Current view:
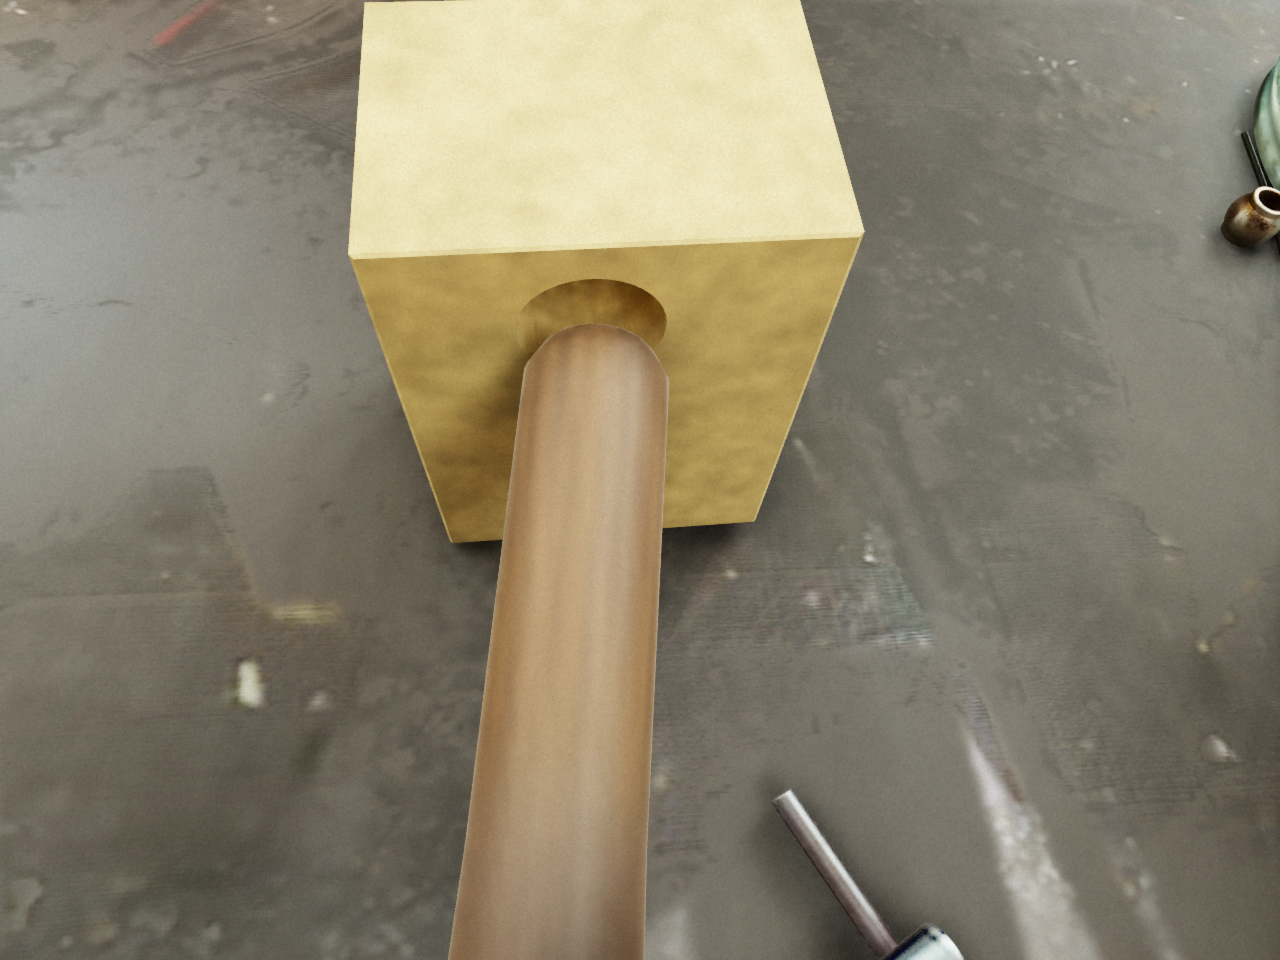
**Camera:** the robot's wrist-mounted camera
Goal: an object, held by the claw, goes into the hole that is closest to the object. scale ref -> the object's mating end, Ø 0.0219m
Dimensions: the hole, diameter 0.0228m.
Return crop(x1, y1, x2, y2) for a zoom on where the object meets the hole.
crop(370, 190, 1110, 930)
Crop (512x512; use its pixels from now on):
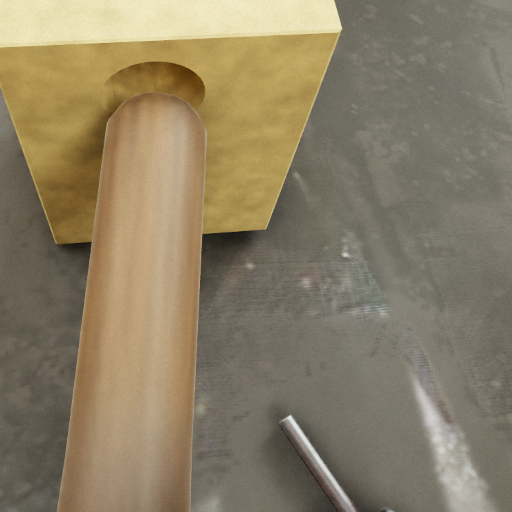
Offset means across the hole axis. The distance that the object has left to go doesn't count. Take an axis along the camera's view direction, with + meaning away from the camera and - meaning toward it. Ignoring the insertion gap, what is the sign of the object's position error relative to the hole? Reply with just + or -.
+
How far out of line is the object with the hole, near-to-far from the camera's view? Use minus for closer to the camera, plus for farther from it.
+4.2 mm
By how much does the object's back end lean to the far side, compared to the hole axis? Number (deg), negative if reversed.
-1
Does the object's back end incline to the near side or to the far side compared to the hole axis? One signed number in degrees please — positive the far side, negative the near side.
-1
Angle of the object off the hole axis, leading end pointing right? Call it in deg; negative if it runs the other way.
8
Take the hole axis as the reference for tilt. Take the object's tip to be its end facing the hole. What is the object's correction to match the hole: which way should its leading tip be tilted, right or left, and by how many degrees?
Left, 8 degrees
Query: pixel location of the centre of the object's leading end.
(158, 115)
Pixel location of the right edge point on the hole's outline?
(205, 91)
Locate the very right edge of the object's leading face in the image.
(199, 116)
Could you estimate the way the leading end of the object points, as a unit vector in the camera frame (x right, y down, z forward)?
[0.05, -0.88, 0.48]
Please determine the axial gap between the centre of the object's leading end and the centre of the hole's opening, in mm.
2.1
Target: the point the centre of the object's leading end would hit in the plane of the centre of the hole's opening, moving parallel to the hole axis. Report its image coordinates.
(157, 107)
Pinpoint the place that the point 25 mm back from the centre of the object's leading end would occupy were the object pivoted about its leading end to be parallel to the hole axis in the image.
(167, 216)
